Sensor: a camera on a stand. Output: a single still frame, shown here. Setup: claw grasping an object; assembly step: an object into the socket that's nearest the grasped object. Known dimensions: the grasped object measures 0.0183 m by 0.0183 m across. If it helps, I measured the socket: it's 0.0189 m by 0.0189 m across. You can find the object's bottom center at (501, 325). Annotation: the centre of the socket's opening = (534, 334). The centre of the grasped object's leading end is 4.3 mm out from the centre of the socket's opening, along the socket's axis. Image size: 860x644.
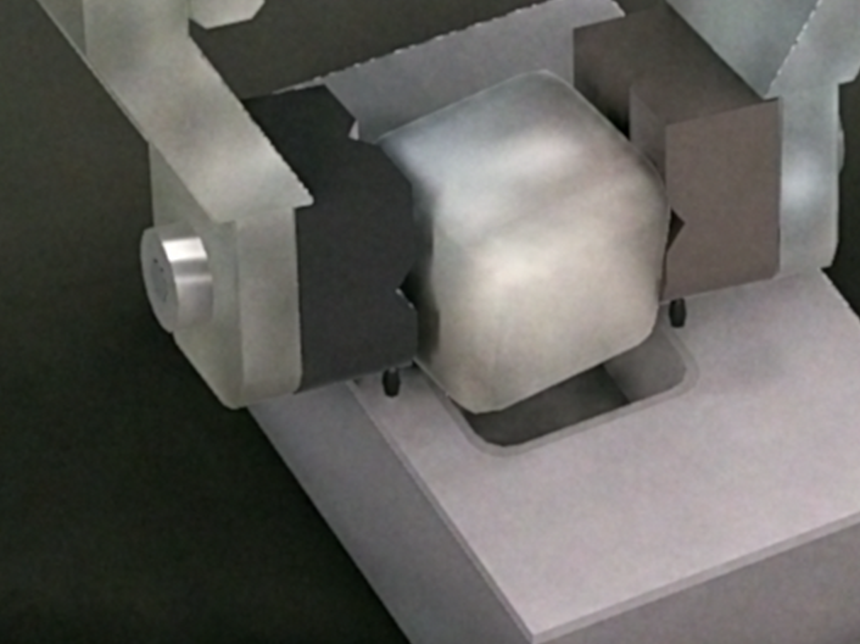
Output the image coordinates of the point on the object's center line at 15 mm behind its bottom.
(516, 185)
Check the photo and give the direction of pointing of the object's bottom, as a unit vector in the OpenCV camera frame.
[-0.09, 0.67, 0.74]
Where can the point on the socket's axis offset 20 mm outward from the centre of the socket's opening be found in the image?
(564, 159)
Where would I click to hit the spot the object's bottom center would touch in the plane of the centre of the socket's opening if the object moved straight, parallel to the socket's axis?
(495, 362)
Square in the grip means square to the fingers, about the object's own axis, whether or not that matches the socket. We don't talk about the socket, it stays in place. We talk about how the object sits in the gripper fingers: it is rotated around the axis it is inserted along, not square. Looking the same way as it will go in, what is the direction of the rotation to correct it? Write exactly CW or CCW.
CW
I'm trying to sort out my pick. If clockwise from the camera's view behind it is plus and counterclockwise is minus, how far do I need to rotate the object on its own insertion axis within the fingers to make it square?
14°
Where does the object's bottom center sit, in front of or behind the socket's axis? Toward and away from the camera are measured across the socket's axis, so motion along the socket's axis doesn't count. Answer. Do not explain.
In front
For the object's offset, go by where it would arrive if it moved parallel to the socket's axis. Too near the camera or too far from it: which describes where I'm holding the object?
Too near the camera.
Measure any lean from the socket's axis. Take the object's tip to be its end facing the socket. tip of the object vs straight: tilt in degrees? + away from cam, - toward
-3°
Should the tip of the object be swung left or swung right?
It should be swung left.
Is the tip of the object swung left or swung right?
It's swung right.
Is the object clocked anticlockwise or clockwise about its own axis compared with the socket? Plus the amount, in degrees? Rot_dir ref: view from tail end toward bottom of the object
Anticlockwise, 6°
